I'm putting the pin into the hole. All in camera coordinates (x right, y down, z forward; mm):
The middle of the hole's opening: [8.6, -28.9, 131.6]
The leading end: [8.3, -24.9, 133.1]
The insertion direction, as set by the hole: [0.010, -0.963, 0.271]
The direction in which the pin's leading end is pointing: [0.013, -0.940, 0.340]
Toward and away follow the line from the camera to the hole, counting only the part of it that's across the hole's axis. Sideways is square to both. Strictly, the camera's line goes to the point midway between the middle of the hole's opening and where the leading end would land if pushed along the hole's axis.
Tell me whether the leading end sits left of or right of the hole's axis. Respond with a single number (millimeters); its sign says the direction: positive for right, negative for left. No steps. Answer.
-0.4
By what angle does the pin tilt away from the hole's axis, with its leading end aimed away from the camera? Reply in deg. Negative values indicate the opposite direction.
4
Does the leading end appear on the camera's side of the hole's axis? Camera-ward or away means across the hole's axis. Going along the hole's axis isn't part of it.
No
